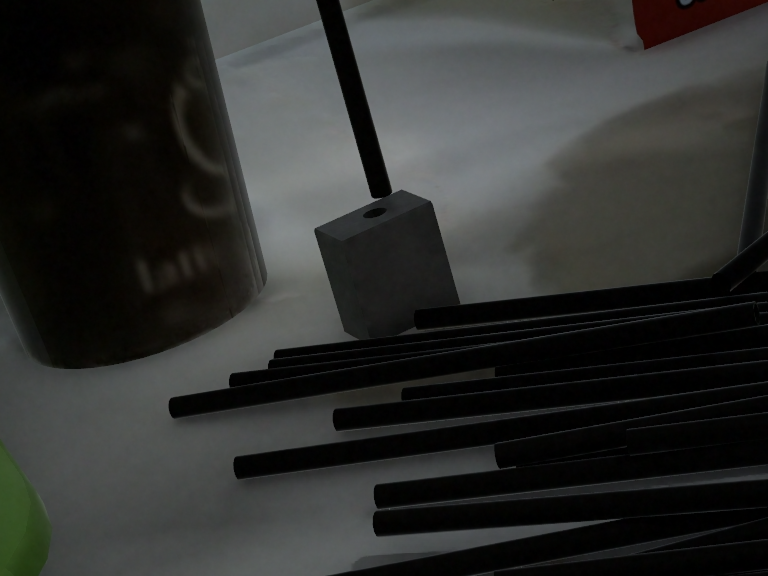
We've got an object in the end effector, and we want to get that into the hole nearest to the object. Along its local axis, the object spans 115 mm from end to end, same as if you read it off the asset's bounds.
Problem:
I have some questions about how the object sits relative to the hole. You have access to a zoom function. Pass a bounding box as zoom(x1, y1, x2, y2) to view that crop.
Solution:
zoom(280, 20, 500, 240)
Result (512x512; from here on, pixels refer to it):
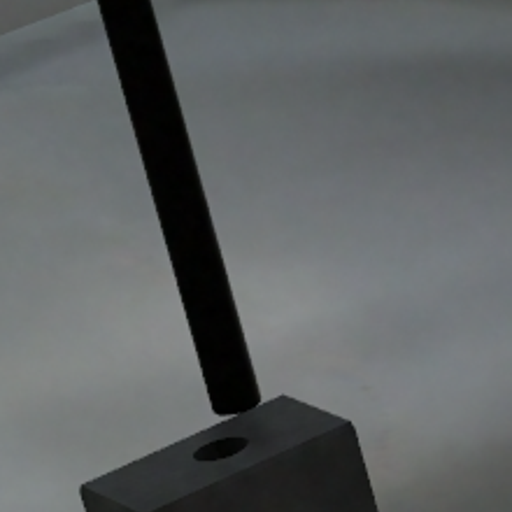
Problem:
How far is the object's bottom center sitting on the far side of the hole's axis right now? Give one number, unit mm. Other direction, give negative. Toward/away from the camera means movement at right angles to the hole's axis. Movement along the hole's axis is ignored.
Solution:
-1
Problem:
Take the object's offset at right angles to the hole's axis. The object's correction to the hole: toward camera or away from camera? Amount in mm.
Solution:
Away from camera, 1 mm.
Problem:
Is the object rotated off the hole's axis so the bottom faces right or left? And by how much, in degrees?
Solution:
0 degrees
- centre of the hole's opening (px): (220, 449)
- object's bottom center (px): (237, 405)
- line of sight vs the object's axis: 70 degrees
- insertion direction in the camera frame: [0.26, 0.89, 0.37]
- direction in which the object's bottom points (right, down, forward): [0.25, 0.89, 0.38]
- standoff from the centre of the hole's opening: 4 mm
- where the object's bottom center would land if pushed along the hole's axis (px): (249, 445)
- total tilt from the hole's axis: 1 degree
